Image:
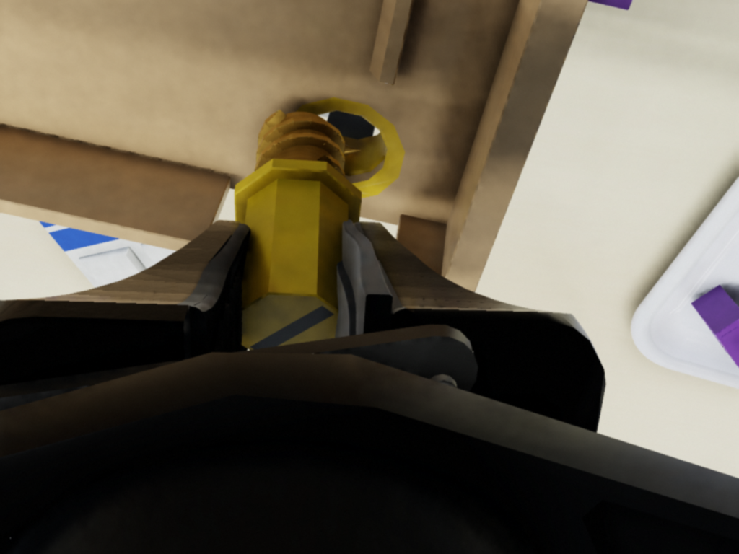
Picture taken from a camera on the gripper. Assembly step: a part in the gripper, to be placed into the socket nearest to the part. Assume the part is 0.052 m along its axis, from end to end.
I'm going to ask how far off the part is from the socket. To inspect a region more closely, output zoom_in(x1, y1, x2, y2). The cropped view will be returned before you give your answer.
zoom_in(70, 30, 520, 480)
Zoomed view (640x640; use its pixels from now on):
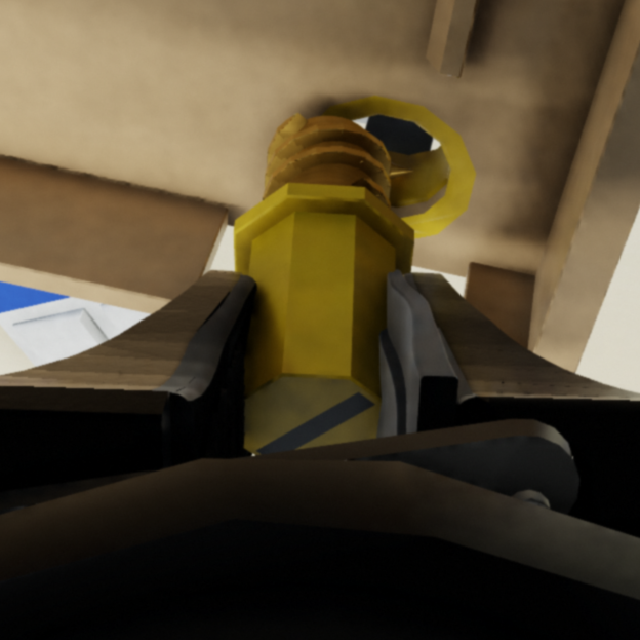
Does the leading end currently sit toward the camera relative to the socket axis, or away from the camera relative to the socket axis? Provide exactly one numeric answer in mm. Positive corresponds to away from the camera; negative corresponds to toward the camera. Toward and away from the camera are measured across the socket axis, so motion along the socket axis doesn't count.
-3.4
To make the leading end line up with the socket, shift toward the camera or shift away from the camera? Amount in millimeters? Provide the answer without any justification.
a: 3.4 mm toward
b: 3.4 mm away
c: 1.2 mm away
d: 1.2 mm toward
b
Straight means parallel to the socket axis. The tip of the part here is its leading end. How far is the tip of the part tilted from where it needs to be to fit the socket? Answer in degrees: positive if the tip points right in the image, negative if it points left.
-9.1°
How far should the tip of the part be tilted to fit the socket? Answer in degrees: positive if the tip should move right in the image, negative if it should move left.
+9.1°
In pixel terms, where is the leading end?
(329, 152)
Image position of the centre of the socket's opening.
(386, 172)
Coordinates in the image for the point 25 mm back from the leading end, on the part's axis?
(323, 269)
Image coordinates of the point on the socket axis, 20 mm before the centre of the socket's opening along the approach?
(363, 258)
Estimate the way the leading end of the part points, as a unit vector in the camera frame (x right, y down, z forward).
[-0.02, -0.74, 0.67]
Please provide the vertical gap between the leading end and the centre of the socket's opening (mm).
3.7
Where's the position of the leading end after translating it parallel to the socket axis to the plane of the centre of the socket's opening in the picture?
(334, 138)
